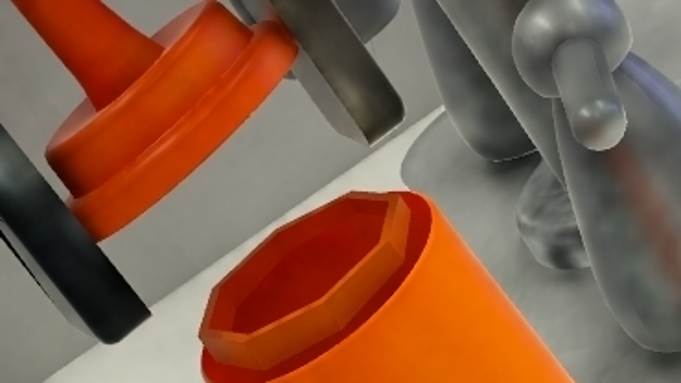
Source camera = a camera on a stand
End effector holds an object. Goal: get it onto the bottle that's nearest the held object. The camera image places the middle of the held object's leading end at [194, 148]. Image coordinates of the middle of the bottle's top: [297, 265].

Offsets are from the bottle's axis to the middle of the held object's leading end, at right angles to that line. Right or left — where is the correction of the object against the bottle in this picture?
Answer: Right
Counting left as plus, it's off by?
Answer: 2 mm
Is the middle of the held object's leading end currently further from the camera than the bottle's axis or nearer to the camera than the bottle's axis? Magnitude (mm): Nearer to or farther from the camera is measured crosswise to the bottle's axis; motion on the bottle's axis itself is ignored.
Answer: 3 mm further
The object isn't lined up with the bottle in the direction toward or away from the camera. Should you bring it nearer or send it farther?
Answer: Nearer
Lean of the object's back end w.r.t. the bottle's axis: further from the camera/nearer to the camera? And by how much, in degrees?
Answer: 11.4° further
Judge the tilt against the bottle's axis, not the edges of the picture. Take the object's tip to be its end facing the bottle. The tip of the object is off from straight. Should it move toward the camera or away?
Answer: away
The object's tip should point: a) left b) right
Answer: a
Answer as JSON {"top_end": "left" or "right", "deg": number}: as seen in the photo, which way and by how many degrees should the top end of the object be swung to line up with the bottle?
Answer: {"top_end": "right", "deg": 6.0}
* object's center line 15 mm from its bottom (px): [111, 54]
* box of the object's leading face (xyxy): [84, 51, 306, 246]
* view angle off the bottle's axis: 69.3°
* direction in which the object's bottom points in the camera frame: [0.65, 0.74, 0.19]
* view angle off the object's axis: 82.8°
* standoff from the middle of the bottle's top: 19 mm
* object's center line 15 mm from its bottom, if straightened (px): [125, 50]
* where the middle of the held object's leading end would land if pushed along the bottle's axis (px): [278, 267]
